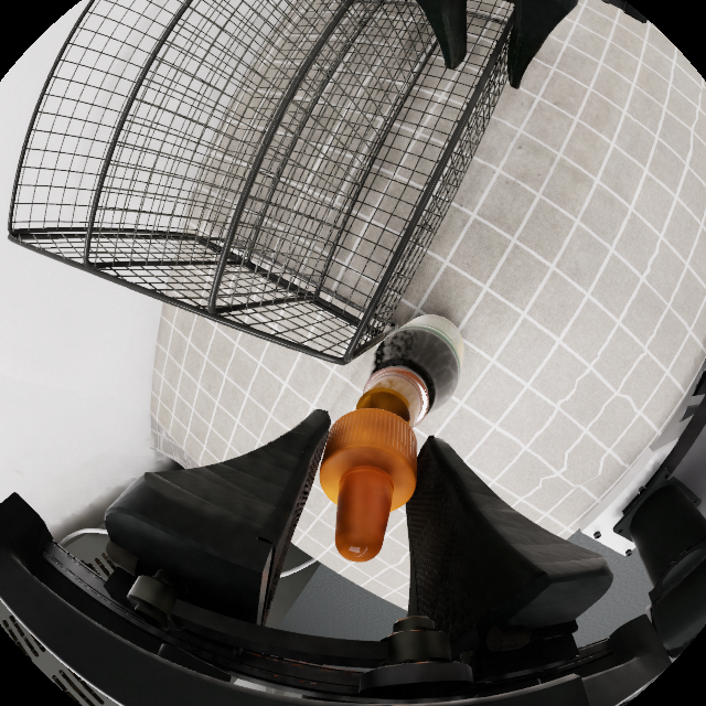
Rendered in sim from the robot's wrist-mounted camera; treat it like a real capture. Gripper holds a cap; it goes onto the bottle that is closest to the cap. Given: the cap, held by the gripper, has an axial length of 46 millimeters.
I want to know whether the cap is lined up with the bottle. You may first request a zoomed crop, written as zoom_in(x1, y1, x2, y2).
zoom_in(210, 340, 480, 610)
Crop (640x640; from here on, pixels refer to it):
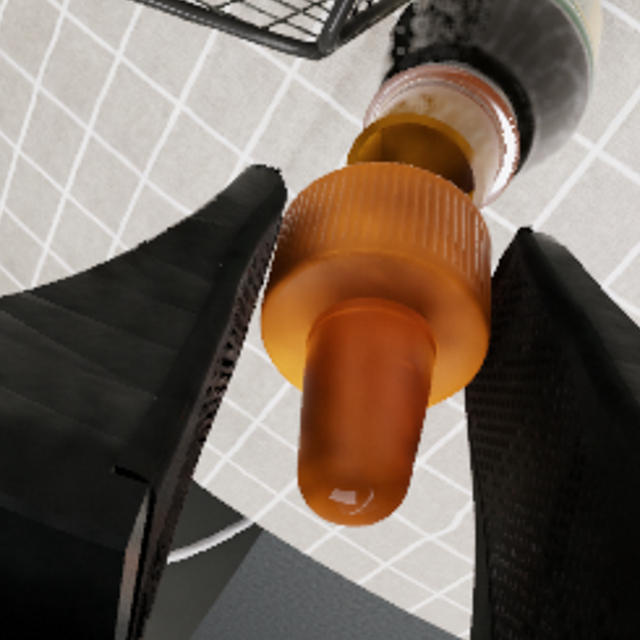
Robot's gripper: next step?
Tilt the cap's tail end 14 degrees left and 6 degrees up in the image, pivoting on its leading end. Shift the cap 1.7 mm left and 2.4 mm up in the image. Then guide it straight on.
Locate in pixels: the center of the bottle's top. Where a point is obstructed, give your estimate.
[413, 181]
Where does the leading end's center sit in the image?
[384, 253]
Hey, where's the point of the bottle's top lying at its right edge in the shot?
[485, 191]
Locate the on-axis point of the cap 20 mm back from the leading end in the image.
[371, 344]
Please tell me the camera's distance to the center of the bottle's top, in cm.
12.6 cm
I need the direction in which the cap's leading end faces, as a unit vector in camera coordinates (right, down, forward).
[0.13, -0.32, 0.94]
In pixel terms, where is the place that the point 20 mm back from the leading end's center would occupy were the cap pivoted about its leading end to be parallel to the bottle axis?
[334, 327]
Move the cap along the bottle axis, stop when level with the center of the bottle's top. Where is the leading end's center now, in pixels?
[421, 195]
